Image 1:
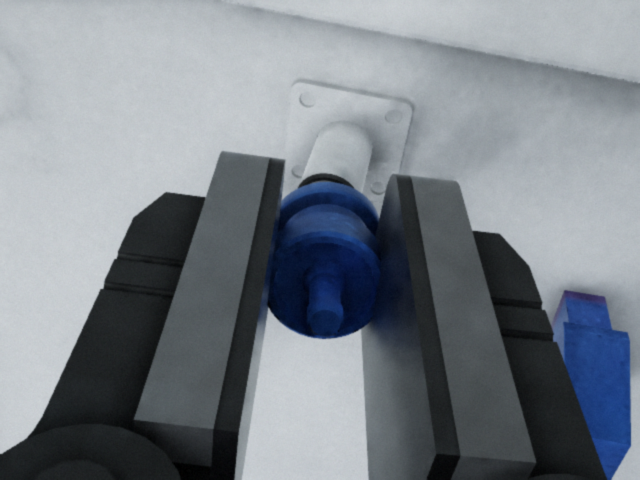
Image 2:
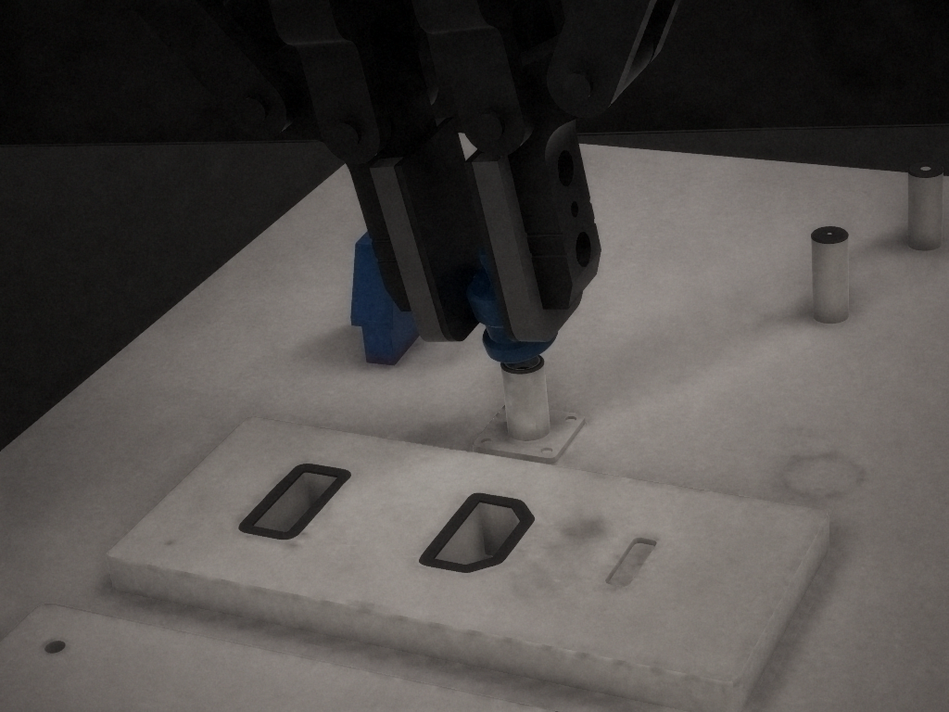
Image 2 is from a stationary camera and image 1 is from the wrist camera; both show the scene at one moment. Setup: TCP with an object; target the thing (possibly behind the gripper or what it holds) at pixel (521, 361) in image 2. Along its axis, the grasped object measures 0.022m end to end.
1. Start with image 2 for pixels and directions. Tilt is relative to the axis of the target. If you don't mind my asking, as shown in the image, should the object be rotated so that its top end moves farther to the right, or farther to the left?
Its top end should move 13.5° farther to the right.
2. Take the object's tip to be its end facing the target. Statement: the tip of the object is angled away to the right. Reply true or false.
true
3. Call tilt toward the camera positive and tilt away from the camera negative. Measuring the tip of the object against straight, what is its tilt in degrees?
-9.0°
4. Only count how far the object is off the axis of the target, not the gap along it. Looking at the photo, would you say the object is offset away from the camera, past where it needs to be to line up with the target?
Yes
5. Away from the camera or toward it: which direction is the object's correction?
Toward the camera.
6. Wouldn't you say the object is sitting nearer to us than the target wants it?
No
